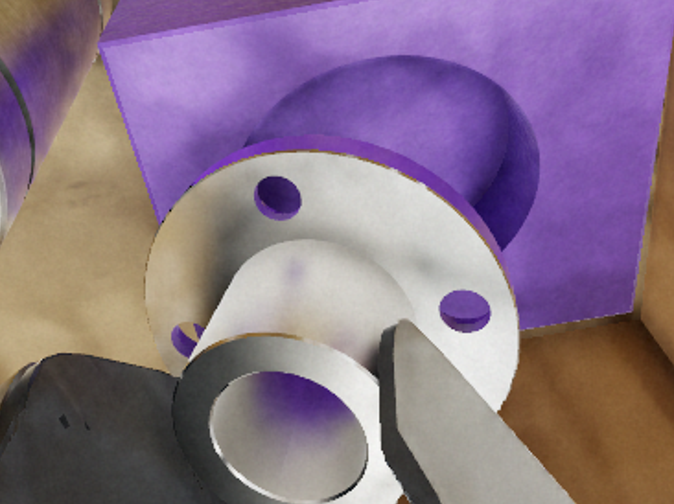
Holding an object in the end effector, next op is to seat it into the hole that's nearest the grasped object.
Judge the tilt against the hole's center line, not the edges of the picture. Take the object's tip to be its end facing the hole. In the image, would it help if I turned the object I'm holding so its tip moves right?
No
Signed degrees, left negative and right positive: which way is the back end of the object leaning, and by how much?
-14°
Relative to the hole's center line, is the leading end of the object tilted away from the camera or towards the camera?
Away
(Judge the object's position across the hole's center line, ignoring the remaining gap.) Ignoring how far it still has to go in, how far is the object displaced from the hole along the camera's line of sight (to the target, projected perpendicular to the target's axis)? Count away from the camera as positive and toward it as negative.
-4 mm
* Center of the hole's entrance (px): [386, 195]
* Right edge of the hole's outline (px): [540, 160]
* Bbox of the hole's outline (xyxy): [231, 56, 539, 306]
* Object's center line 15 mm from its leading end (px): [306, 370]
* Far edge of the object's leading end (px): [353, 446]
